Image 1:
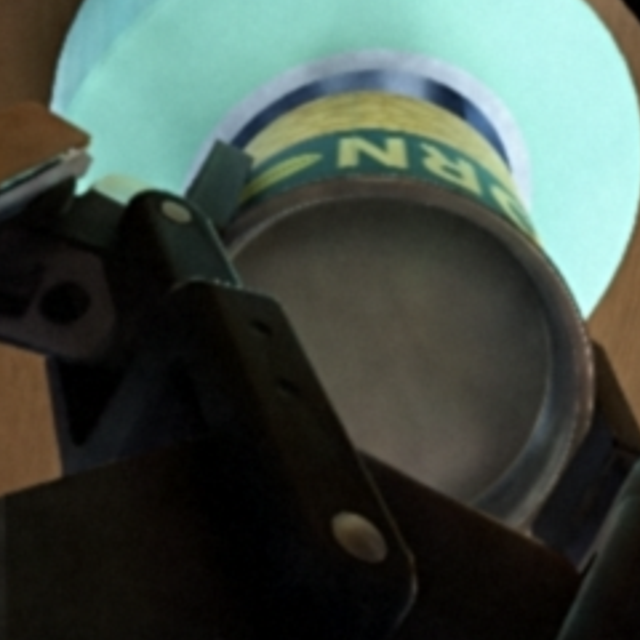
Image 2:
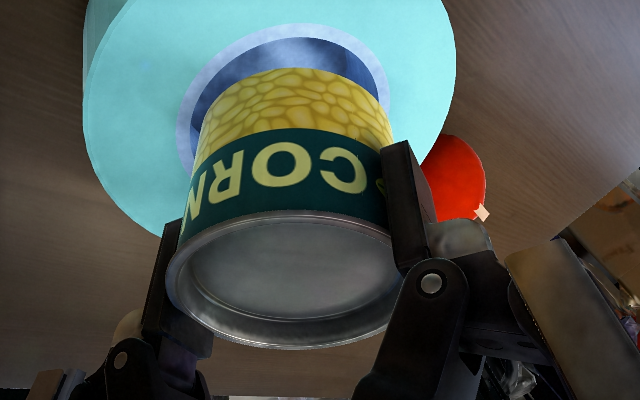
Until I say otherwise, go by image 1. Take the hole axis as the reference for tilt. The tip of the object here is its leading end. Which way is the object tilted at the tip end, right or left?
Right

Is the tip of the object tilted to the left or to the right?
The tip is tilted to the right.

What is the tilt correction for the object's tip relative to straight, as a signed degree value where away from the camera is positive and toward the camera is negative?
-16°
